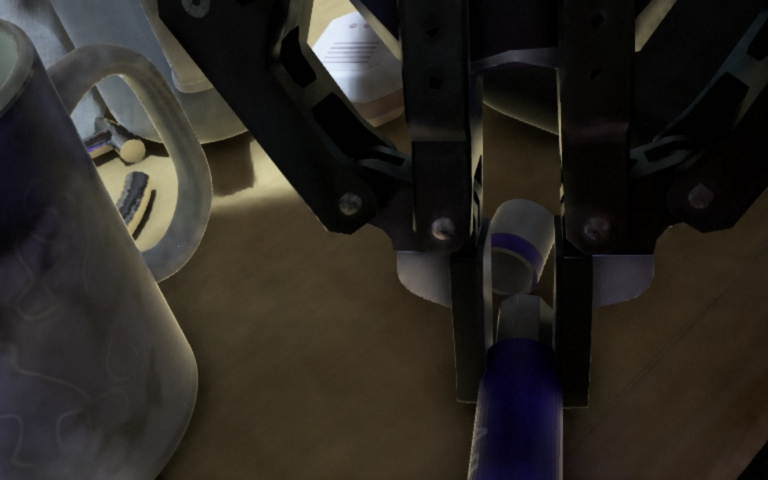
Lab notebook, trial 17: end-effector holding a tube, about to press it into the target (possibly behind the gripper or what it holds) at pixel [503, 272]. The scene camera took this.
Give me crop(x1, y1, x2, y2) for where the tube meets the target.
crop(420, 220, 680, 480)
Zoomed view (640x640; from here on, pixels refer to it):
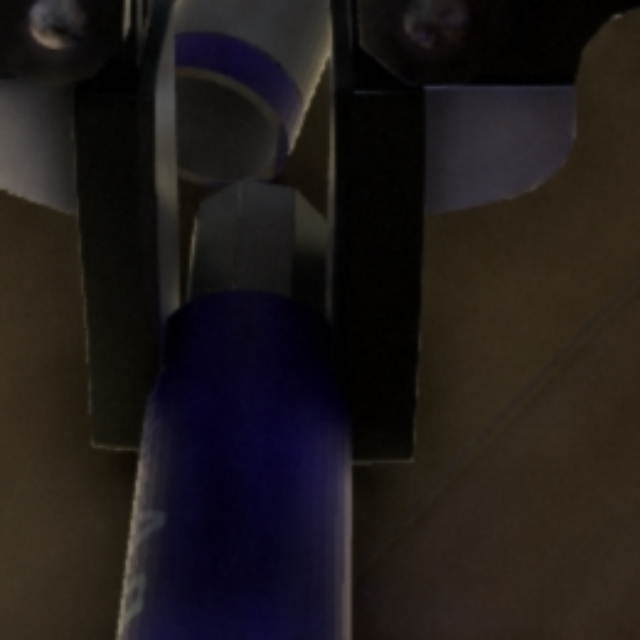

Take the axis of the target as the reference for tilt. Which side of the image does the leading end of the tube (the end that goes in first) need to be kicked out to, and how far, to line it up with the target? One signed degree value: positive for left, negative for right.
-11.5°

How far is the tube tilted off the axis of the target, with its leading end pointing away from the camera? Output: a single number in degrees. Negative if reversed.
11.9
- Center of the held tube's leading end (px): (258, 231)
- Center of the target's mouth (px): (206, 129)
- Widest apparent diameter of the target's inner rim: 145 px
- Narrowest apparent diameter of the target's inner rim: 93 px
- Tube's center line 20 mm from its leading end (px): (248, 376)
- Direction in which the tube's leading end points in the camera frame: [0.20, -0.58, 0.79]
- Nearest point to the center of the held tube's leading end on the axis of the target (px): (174, 198)
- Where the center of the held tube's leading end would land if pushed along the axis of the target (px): (287, 160)
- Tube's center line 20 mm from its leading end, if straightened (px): (195, 386)
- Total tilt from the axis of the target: 16.4 degrees
